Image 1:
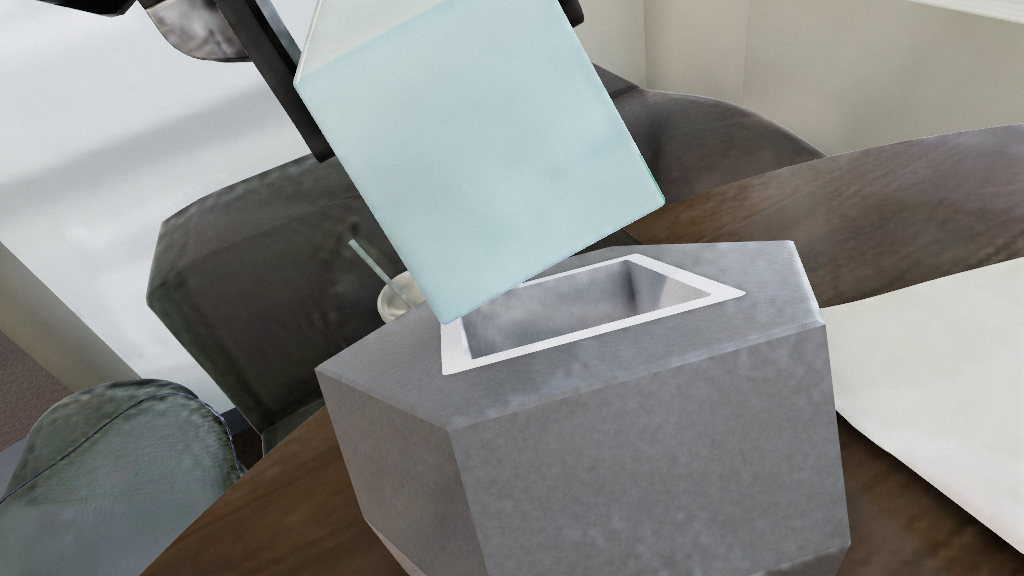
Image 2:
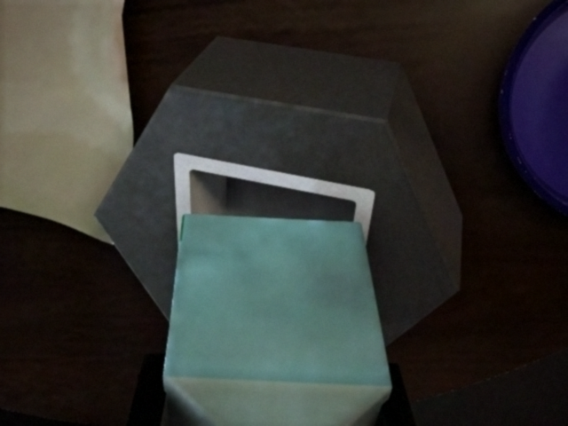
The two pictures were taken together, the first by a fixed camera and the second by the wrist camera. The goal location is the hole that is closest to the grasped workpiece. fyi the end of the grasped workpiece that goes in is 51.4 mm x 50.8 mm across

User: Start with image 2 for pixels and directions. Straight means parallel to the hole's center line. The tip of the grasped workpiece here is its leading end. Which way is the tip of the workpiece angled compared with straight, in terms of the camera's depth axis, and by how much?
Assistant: Toward the camera, 3°
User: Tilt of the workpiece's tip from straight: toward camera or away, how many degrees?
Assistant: Toward, 3°
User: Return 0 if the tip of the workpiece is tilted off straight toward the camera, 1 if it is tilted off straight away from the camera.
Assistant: 0
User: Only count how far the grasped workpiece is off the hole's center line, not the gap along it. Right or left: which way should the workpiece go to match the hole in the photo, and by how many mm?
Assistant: Left, 3.0 mm
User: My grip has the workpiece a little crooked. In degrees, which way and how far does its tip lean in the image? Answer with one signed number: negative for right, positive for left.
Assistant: 17°
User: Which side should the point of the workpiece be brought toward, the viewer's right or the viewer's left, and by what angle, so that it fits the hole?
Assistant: The viewer's right, 17°
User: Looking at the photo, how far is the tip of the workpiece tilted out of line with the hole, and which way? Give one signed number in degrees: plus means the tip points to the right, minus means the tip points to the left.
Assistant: -17°
